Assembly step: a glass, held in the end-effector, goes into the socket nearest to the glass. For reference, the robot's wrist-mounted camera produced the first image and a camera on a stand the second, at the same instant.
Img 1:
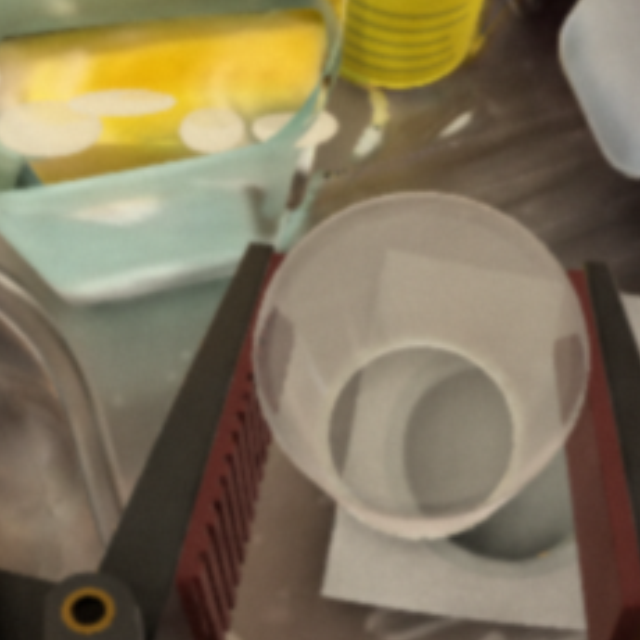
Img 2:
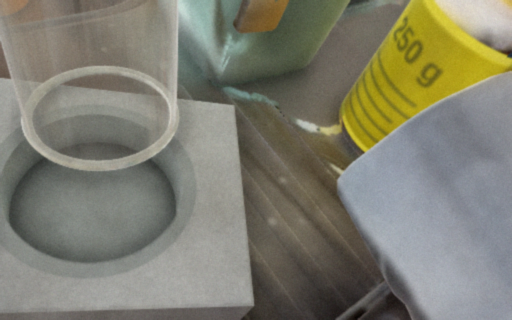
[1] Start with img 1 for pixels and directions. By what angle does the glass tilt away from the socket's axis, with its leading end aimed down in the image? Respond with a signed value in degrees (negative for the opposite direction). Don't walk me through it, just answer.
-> -5
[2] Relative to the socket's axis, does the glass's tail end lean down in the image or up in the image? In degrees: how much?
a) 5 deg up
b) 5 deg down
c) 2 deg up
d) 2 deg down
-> b
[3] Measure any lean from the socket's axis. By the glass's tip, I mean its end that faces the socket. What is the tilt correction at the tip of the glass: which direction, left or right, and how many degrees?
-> Left, 8°
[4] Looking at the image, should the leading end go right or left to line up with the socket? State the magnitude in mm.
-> right, 28.1 mm
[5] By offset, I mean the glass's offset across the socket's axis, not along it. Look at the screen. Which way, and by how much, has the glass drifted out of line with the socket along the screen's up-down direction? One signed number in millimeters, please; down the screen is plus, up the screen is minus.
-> -4.0 mm
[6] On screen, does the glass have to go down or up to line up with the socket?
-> Down
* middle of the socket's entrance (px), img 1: [513, 453]
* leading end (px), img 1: [421, 435]
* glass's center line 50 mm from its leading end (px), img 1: [421, 413]
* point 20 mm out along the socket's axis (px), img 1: [530, 441]
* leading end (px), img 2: [104, 116]
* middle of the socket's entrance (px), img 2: [97, 180]
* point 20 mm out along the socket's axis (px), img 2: [96, 151]
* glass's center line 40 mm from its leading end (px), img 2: [94, 31]
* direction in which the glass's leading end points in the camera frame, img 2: [-0.17, 0.66, 0.73]
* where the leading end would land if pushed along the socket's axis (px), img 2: [104, 123]
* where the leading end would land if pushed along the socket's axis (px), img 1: [419, 437]
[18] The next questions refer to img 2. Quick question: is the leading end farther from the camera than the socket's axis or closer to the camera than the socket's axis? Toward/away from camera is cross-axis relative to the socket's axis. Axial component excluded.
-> farther
